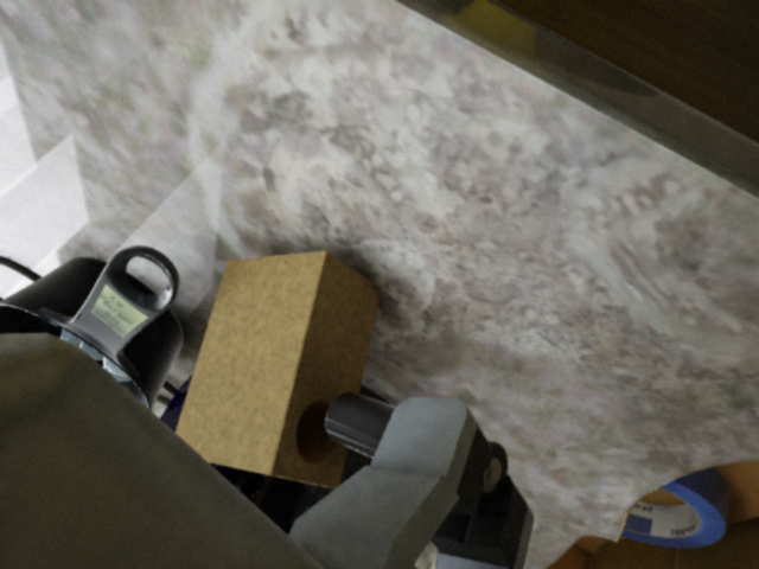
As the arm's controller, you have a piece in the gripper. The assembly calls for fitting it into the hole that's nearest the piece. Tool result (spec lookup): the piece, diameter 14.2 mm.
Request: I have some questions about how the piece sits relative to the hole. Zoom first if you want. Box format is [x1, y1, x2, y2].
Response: [290, 350, 440, 500]
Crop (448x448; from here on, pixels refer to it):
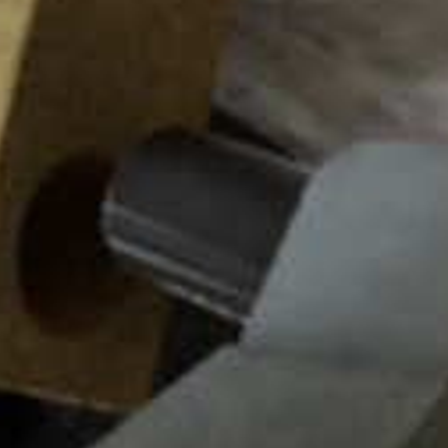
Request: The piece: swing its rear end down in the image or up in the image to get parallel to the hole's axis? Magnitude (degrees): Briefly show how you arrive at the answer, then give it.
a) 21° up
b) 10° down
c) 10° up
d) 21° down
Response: Leading end at [159, 197]
10 mm back along its center line: [233, 227]
If it were straight, that would be at [245, 207]
The difference has a component of 20.8 px down in the image
At about 11.5 px/mm, that's 20.8 / 11.5 = 1.8 mm
Its rear end leans asin(1.8 / 10) = 10° that way, so its leading end points up in the image
Answer: c
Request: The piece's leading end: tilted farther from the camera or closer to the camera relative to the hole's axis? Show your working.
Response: If it were straight, the piece would be seen about 50° from end-on
It's seen about 44° from end-on
Its rear end leans 50 - 44 = 6° closer to the camera, so its leading end points farther from the camera
Answer: Farther
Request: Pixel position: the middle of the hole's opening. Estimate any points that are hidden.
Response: [82, 245]
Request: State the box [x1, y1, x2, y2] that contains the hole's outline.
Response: [16, 151, 144, 341]
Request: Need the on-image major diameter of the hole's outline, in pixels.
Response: 192
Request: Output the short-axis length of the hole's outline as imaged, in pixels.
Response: 125
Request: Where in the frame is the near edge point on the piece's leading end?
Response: [103, 187]
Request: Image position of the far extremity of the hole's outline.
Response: [142, 252]
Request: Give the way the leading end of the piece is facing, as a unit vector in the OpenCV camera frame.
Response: [-0.69, -0.10, 0.72]
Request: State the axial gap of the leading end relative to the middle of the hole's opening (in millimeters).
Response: 8.1
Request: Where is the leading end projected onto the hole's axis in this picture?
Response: [148, 255]
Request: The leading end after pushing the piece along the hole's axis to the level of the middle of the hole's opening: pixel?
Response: [94, 190]
